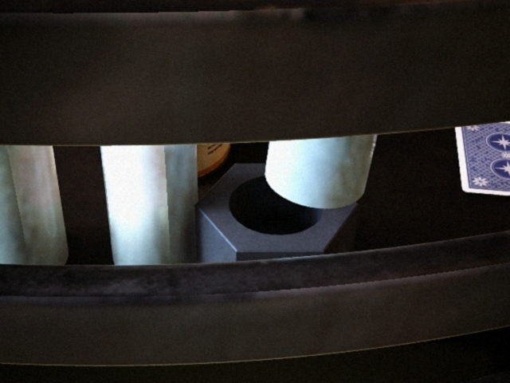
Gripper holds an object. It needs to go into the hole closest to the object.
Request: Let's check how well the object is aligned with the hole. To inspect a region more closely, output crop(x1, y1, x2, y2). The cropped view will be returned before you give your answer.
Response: crop(200, 70, 470, 340)
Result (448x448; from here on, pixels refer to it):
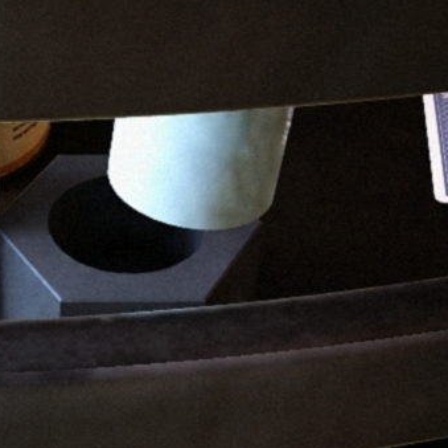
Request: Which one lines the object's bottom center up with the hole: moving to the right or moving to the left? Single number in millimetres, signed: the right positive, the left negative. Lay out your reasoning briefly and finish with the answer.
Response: Bottom at (191, 179), hole at (127, 221)
Gap along the axis ≈ 31.7 mm
Pushed straight in, it lands at (185, 263)
Its miss has a component of 59.7 px to the right
Scale that way ≈ 3.22 px/mm
Offset = 59.7 / 3.22 = 18.5 mm
Answer: -18.5
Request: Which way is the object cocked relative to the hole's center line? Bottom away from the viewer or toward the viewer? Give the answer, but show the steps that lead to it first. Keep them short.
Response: If it were straight, the object would be seen about 54° from end-on
It's seen about 57° from end-on
Its top leans 57 - 54 = 3° away from the viewer, so its bottom points toward the viewer
Answer: toward
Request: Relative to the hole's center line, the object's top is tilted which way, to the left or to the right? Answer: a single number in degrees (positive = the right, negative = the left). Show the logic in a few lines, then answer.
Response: Bottom at (191, 179)
20 mm back along its center line: (202, 121)
If it were straight, that would be at (195, 122)
The difference has a component of 6.9 px to the right
At about 3.54 px/mm, that's 6.9 / 3.54 = 1.9 mm
Its top leans asin(1.9 / 20) = 5° that way, so its bottom points to the left
Answer: 5
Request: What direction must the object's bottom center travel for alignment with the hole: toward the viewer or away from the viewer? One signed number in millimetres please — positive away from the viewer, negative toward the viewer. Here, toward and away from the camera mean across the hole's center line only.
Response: 18.8
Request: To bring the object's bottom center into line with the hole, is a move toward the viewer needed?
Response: no
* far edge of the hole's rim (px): (131, 174)
